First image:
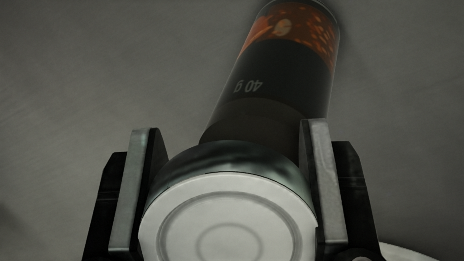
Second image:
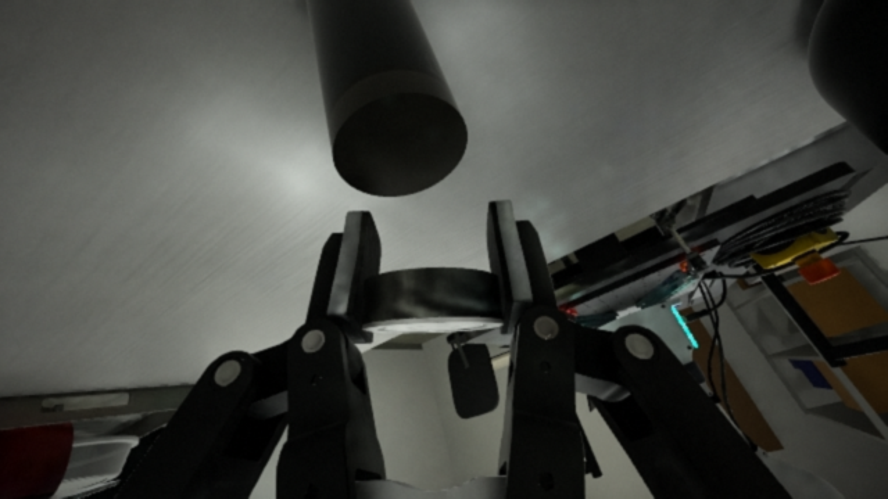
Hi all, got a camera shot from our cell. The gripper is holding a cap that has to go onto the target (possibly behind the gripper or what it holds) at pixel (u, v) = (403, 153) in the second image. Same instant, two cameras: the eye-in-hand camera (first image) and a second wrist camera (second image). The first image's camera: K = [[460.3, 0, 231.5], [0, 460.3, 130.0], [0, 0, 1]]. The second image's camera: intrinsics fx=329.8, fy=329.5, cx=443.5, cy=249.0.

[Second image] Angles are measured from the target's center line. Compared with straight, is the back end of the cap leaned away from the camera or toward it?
Away from the camera

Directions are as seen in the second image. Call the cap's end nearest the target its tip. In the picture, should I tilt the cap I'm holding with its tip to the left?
Yes

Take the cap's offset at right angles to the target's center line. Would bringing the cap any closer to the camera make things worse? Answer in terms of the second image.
No

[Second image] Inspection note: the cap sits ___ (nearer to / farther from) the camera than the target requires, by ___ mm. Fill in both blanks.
Farther from, 18 mm

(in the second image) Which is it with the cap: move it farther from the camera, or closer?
Move it closer to the camera, 18 mm.
